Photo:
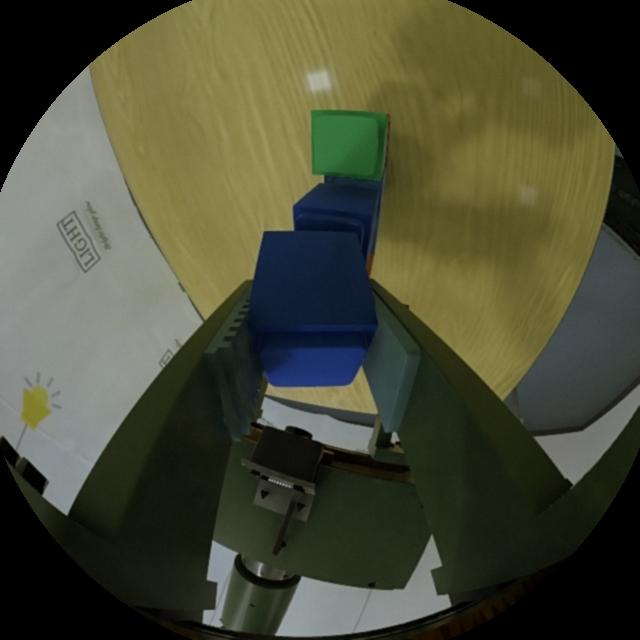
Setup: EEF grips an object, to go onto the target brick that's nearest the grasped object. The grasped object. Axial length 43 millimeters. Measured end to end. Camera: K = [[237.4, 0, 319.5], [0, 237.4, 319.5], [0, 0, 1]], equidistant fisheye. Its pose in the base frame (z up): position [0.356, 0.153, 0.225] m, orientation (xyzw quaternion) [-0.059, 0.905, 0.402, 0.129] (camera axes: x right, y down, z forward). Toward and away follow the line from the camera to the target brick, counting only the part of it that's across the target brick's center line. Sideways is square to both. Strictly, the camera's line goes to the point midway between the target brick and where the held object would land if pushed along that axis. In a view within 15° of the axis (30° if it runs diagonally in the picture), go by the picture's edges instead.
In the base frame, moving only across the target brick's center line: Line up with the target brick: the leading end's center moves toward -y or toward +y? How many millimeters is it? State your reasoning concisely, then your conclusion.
Move to the right ≈ 3.3 mm, along [-0.91, 0.41, 0.00]
Move further from the camera ≈ -3.8 mm, along [0.41, 0.91, 0.00]
y: 3.3 × 0.41 + -3.8 × 0.91 = -2.1 mm
=> -y, 2.1 mm
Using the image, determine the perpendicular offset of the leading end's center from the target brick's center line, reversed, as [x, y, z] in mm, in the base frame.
[-4.6, -2.1, 0.0]
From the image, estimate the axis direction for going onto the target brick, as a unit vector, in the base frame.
[0.00, 0.00, -1.00]
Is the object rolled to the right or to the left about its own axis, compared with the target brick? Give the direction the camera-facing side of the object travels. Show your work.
Across its leading end, its midline runs from (267, 265) to (350, 266)
Matched to the target brick, that would run from (267, 267) to (350, 263)
So it's rolled about 4° to the right
=> right
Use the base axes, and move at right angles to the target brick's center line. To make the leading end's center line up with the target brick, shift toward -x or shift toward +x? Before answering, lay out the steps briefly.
Move to the right ≈ 3.3 mm, along [-0.91, 0.41, 0.00]
Move further from the camera ≈ -3.8 mm, along [0.41, 0.91, 0.00]
x: 3.3 × -0.91 + -3.8 × 0.41 = -4.6 mm
=> -x
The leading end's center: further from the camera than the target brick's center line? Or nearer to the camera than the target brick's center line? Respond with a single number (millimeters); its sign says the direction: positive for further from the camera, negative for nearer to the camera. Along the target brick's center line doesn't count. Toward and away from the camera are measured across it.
+3.8
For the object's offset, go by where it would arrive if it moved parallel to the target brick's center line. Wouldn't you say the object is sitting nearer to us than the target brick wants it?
No
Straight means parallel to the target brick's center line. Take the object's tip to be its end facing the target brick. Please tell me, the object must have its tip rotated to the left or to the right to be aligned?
To the right.
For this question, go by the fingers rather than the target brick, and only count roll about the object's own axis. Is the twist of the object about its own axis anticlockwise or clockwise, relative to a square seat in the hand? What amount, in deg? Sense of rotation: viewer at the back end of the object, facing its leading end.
clockwise, 1 degree
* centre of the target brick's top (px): (327, 249)
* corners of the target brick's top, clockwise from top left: (293, 216), (363, 224), (356, 282), (297, 271)
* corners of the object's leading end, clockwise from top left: (263, 230), (356, 232), (344, 293), (271, 292)
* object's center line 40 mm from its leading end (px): (311, 360)
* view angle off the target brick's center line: 34 degrees
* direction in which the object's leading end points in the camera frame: [-0.05, -0.82, 0.58]
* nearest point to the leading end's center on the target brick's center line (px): (320, 262)
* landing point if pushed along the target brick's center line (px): (316, 252)
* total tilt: 20 degrees
